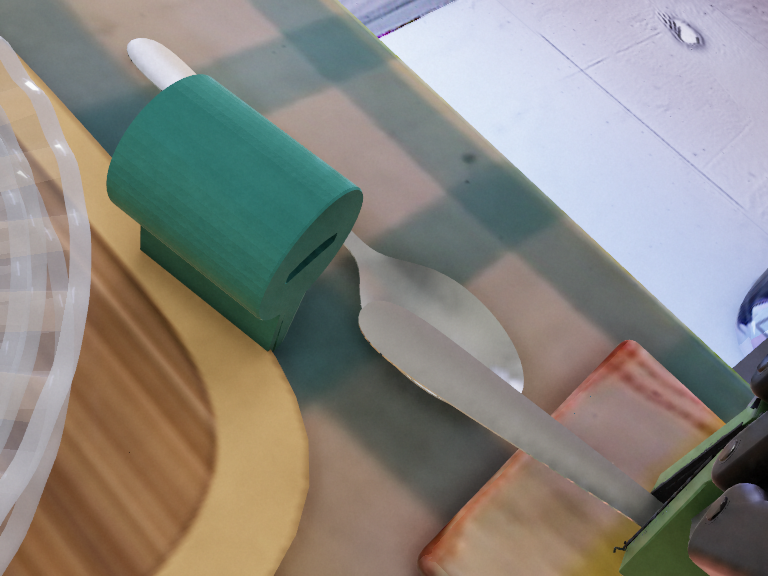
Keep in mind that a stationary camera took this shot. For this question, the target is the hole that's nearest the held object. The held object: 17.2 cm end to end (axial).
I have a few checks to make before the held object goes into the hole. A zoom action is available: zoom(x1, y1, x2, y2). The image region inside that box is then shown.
zoom(160, 130, 550, 520)
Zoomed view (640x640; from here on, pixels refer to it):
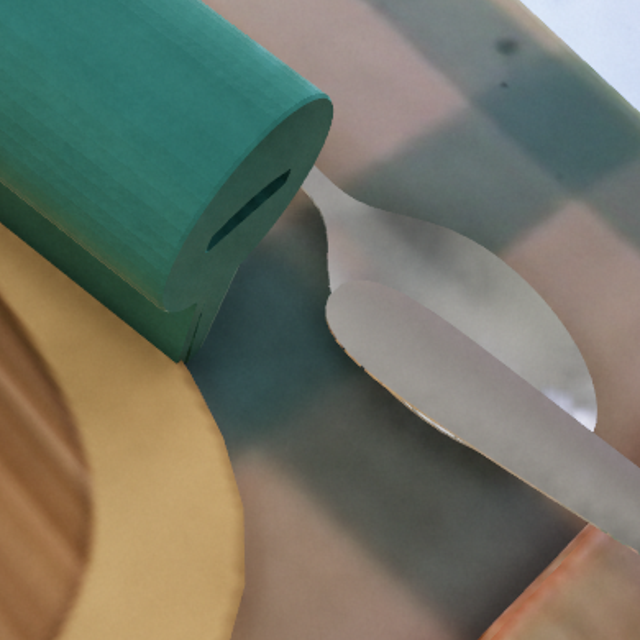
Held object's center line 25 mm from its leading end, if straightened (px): [477, 401]
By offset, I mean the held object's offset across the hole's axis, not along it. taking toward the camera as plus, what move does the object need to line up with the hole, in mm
-2.6 mm
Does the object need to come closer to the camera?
No.
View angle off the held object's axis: 79.0 deg
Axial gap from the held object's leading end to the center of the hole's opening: 17.5 mm
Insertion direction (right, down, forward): [-0.78, -0.60, 0.16]
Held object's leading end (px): [334, 291]
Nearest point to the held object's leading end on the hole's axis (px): [346, 280]
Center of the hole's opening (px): [250, 206]
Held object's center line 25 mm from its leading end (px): [478, 400]
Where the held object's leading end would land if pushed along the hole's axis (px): [237, 216]
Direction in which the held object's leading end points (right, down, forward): [-0.79, -0.59, 0.19]
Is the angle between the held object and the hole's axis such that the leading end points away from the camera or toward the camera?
Away
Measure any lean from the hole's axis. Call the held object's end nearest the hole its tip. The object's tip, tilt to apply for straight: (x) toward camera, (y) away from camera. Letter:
x
